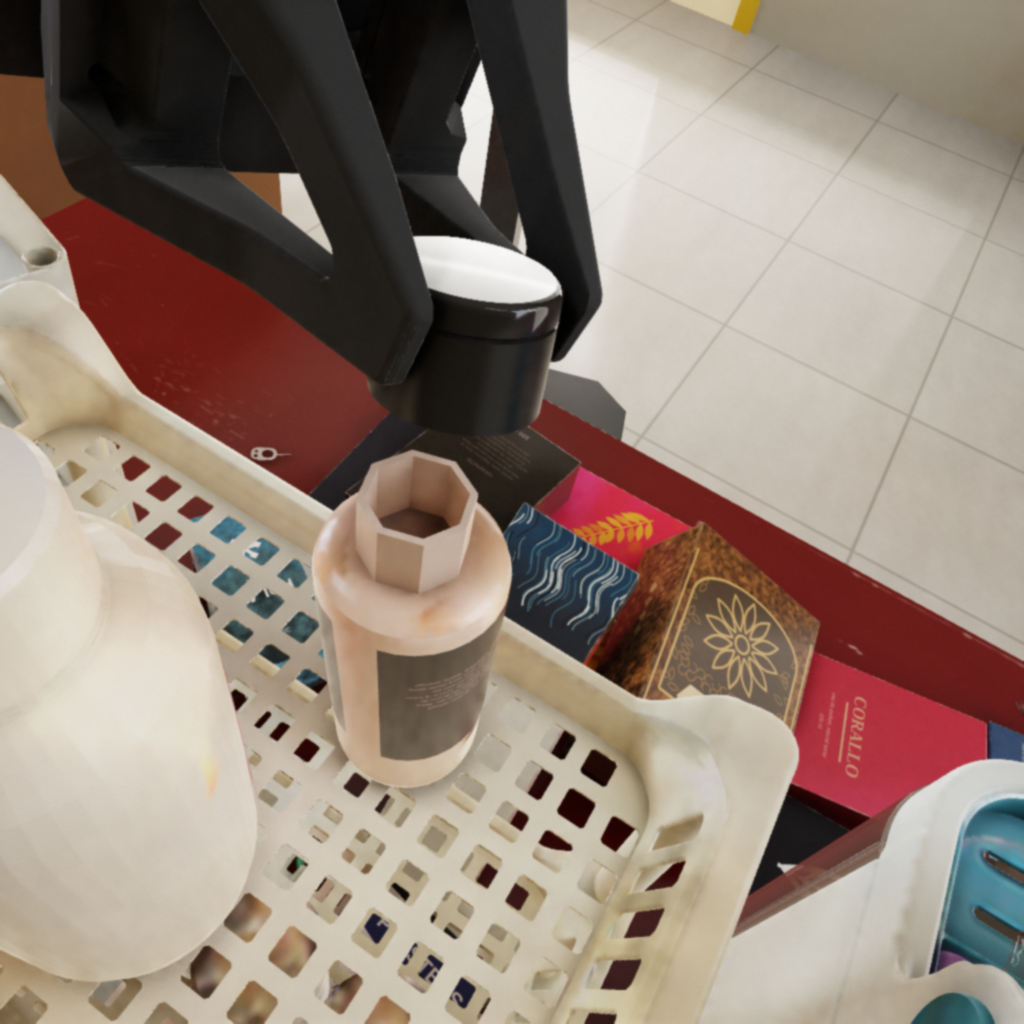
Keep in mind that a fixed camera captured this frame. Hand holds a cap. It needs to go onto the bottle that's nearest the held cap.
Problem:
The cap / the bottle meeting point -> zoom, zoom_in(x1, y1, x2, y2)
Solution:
zoom_in(220, 150, 660, 590)
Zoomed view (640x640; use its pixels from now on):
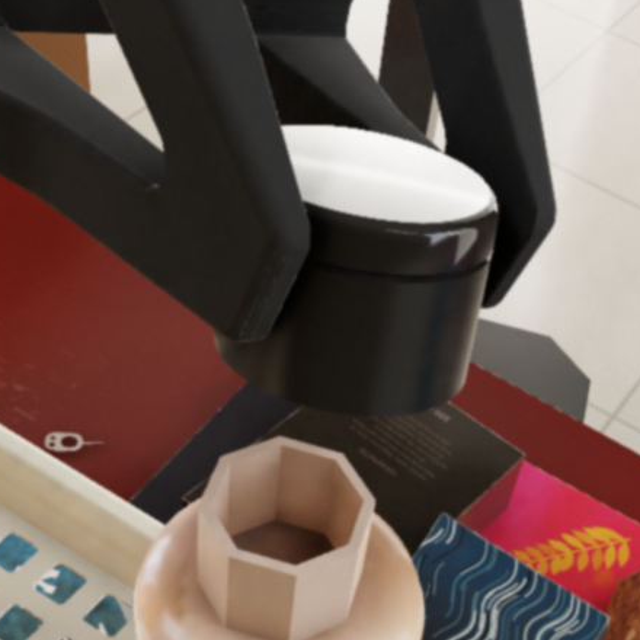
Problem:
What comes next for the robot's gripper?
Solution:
Swing the cap's back end 2 degrees left and 17 degrees closer to the camera, pivoting on its leading end. Move the cap 4.0 mm left and 1.8 mm farther from the camera. Then guide it straight on.
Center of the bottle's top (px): (287, 503)
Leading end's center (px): (341, 350)
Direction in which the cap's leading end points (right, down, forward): [-0.19, 0.81, 0.56]
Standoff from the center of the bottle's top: 28.7 mm
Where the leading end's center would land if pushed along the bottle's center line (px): (318, 518)
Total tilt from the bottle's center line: 18 degrees
